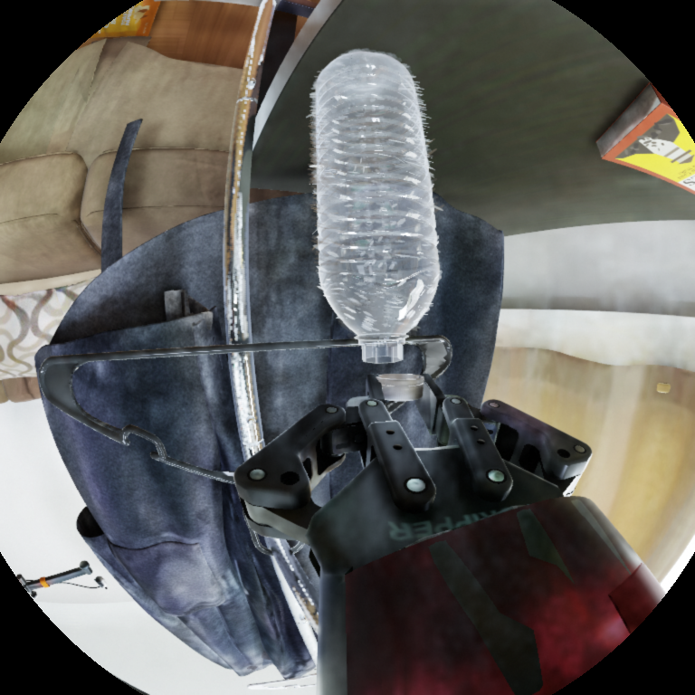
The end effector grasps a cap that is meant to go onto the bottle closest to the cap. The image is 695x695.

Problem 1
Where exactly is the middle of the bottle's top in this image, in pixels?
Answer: (382, 359)
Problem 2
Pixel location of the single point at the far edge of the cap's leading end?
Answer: (399, 373)
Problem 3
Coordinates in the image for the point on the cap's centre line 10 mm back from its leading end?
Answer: (399, 393)
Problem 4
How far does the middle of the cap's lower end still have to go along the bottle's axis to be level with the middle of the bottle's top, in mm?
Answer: 11.8 mm
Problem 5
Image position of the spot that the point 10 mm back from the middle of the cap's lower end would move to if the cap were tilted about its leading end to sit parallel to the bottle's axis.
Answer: (399, 392)
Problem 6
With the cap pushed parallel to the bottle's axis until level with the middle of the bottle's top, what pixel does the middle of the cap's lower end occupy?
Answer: (399, 356)
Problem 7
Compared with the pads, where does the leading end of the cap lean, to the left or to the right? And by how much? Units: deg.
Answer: 1° left
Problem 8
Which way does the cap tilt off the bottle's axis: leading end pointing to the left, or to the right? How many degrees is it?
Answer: 1° right
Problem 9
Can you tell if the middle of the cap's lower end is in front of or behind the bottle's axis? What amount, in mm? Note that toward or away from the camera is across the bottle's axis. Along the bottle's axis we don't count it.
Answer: Unclear from this view: somewhere between 4.0 mm behind and 17.0 mm behind. I'd look again from closer, or from another side.
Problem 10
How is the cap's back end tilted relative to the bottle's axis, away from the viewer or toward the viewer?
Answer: toward
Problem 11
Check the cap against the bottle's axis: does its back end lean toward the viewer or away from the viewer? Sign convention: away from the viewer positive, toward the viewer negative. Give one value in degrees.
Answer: -6
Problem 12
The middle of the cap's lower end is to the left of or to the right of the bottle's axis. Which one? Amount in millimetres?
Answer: 9.9 mm right
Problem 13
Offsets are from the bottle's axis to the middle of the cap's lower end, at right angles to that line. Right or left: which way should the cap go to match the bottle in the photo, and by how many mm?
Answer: Left, 9.9 mm
